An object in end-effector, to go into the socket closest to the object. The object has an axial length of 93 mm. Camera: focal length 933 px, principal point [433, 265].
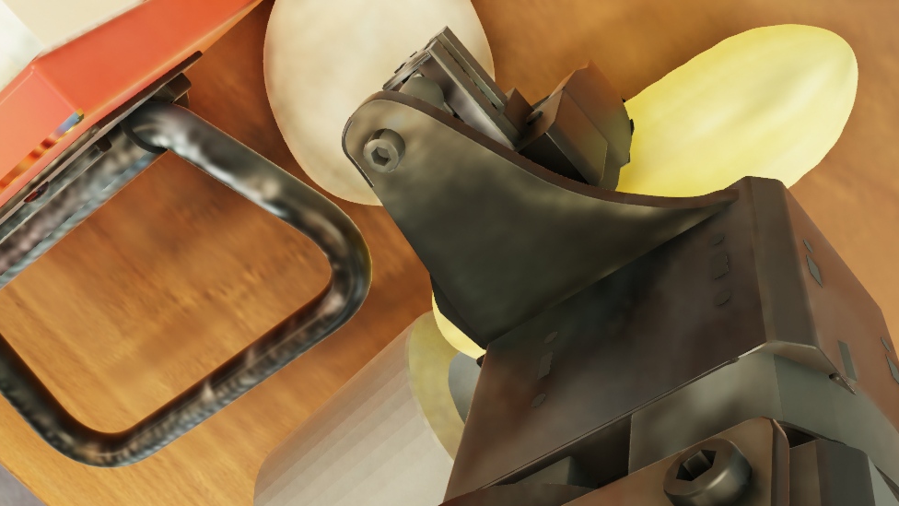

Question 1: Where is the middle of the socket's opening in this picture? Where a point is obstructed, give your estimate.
[506, 411]
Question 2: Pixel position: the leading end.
[448, 331]
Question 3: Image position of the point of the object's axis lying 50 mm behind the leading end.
[638, 194]
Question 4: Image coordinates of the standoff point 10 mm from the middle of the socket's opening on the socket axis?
[539, 385]
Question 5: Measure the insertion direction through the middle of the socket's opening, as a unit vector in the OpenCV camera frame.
[-0.65, 0.61, 0.46]
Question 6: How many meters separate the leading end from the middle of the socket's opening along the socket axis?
0.0018 m
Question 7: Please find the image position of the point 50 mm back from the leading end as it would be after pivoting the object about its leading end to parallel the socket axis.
[624, 177]
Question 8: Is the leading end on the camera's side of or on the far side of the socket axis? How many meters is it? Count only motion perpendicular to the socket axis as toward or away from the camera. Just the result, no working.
Camera's side, 0.0005 m
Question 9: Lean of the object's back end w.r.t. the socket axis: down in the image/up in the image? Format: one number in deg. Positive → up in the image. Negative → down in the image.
-5
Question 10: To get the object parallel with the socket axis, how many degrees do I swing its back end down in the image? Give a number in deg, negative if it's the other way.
-5
